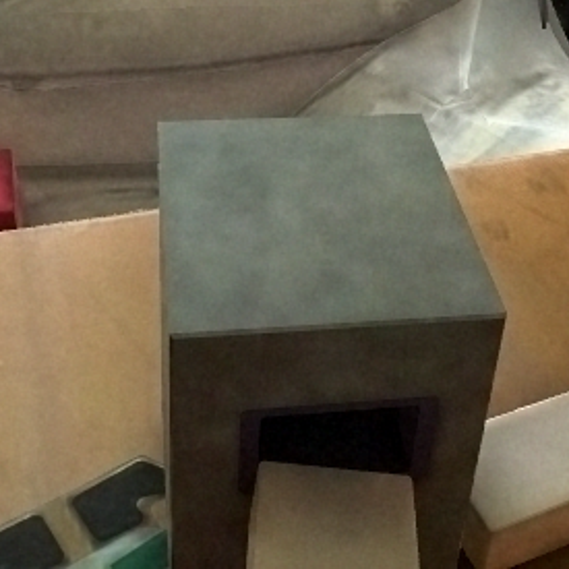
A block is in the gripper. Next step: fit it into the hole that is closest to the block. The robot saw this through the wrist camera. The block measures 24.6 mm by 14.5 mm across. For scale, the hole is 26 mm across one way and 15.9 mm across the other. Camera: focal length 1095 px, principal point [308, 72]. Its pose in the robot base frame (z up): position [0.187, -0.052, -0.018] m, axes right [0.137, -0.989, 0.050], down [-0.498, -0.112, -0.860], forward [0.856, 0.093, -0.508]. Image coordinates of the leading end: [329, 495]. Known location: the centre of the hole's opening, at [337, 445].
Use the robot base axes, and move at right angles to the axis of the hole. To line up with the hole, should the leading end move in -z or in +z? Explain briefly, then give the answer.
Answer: Move right ≈ 2.9 mm, along [0.28, -0.94, 0.19]
Move away from the camera ≈ -5.1 mm, along [0.05, -0.19, -0.98]
z: 2.9 × 0.19 + -5.1 × -0.98 = 5.5 mm
Answer: +z
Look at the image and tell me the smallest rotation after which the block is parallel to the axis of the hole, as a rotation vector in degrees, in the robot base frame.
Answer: [0, 1, 9]
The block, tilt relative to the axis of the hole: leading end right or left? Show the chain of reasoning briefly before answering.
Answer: Leading end at [329, 495]
10 mm back along its center line: [330, 550]
If it were straight, that would be at [340, 549]
The difference has a component of 10.2 px left
At about 6.51 px/mm, that's 10.2 / 6.51 = 1.6 mm
Its tail end leans asin(1.6 / 10) = 9° that way, so its leading end points right
Answer: right
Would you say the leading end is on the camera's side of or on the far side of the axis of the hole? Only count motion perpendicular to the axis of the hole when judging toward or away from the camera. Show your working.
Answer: Leading end at [329, 495], hole at [337, 445]
Gap along the axis ≈ 5.1 mm
Pushed straight in, it lands at [324, 469]
Its miss has a component of 20.8 px away from the camera
Scale that way ≈ 4.04 px/mm
Offset = 20.8 / 4.04 = 5.1 mm
Answer: far side
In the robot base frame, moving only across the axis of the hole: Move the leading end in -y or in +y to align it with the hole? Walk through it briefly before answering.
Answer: Move right ≈ 2.9 mm, along [0.28, -0.94, 0.19]
Move away from the camera ≈ -5.1 mm, along [0.05, -0.19, -0.98]
y: 2.9 × -0.94 + -5.1 × -0.19 = -1.8 mm
Answer: -y
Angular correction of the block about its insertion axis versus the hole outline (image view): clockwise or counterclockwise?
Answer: counterclockwise
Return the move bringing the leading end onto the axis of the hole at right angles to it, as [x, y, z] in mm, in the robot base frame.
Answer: [0.5, -1.8, 5.6]
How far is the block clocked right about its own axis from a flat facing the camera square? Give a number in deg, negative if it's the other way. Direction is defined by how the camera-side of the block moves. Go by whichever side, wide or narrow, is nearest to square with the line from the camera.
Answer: 9
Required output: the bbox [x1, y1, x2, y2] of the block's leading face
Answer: [249, 457, 412, 530]
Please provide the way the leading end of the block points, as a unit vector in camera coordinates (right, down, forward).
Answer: [0.01, -0.52, 0.85]
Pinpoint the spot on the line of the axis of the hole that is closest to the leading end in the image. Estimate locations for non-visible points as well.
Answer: [343, 470]
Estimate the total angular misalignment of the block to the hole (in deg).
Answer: 9
